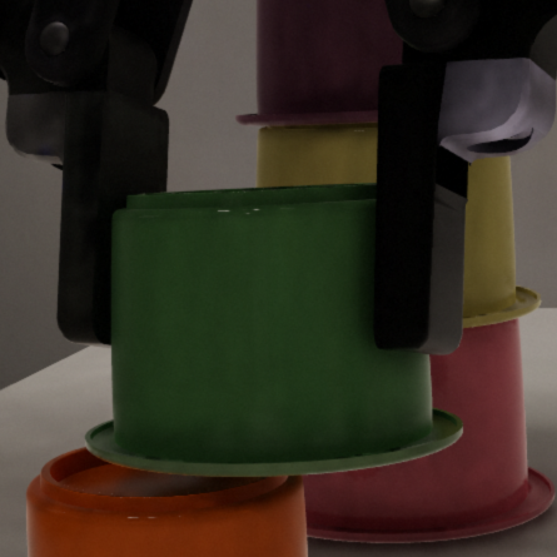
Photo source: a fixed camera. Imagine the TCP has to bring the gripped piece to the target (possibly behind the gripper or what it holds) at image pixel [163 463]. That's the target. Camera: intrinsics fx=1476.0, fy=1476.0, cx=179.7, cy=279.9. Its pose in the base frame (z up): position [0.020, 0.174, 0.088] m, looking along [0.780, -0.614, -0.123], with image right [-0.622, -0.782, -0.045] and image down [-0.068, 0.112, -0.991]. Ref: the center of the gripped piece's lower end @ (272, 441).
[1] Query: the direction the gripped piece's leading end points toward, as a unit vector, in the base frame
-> [-0.04, 0.03, -1.00]

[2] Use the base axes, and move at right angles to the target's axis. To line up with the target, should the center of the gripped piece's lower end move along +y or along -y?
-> +y

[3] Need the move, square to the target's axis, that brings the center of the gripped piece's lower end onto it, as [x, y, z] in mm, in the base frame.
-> [11.9, 11.2, 0.0]

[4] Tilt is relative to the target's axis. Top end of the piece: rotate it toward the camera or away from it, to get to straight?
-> Toward

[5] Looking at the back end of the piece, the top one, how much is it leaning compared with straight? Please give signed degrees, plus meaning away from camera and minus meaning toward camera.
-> +3°

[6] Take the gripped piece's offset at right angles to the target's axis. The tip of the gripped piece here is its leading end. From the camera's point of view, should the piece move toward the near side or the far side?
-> Toward the far side.
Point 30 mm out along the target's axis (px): (154, 262)
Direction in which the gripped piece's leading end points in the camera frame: [0.05, 1.00, 0.07]
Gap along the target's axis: 3.3 mm
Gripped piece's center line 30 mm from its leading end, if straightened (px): (265, 237)
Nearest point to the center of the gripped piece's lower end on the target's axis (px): (162, 442)
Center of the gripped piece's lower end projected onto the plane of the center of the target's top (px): (273, 462)
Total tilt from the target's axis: 3°
